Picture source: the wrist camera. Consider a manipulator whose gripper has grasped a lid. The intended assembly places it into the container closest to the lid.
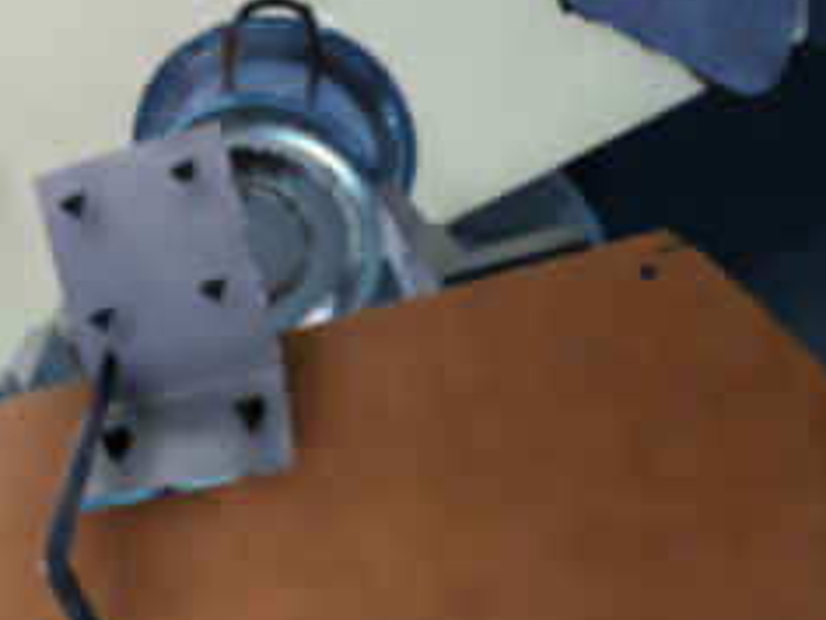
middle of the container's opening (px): (255, 218)
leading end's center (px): (240, 243)
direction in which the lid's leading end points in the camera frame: [-0.07, -0.49, 0.87]
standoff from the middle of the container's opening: 7.8 mm
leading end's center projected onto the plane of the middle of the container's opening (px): (244, 230)
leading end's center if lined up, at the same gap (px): (251, 231)
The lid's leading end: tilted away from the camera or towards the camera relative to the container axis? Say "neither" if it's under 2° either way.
away
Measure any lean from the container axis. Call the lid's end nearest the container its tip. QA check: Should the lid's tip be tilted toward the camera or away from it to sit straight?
The tip should be tilted 4° toward the camera.
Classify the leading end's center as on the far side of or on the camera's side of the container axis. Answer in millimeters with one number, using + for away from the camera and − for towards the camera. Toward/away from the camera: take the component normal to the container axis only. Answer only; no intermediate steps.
4.4
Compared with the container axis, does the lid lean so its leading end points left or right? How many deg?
7° left
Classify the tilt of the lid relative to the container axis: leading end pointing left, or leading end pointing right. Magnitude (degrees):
7° left
